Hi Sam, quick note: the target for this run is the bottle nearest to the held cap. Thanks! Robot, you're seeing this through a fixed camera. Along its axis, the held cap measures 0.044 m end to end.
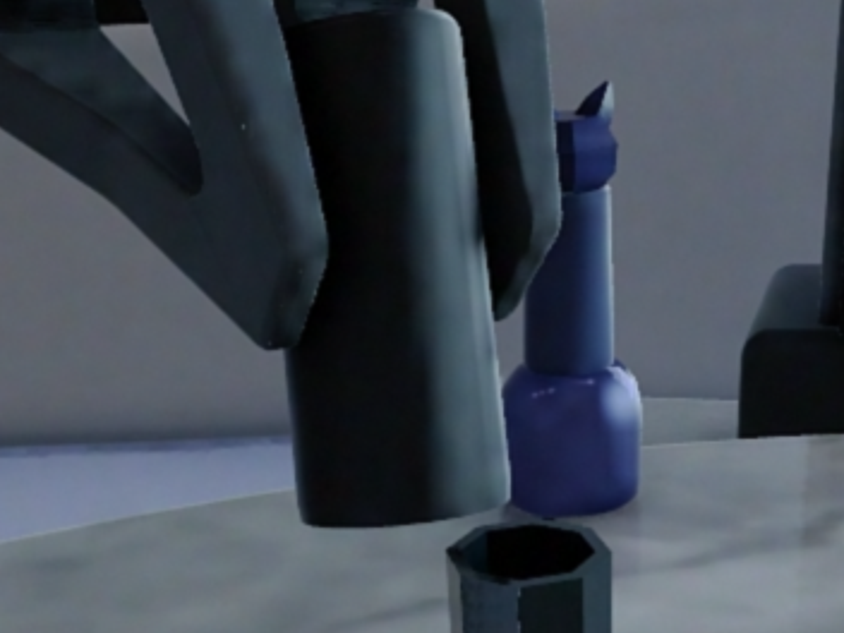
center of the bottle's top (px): (527, 550)
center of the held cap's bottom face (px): (404, 508)
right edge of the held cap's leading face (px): (511, 497)
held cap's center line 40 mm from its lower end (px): (360, 77)
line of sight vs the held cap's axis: 81°
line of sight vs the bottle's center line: 65°
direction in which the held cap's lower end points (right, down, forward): [0.12, 0.97, 0.20]
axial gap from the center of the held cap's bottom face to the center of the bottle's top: 5.1 mm
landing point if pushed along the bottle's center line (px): (407, 555)
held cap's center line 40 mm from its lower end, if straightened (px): (374, 73)

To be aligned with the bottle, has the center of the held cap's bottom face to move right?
yes

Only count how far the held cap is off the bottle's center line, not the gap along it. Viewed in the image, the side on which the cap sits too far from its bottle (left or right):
Left

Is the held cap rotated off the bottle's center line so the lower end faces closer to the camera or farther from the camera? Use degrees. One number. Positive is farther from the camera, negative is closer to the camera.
-14

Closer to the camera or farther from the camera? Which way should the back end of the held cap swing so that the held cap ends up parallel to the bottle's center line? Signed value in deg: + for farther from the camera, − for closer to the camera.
-14

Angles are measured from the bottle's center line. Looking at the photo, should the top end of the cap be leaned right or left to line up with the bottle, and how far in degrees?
Right, 3°
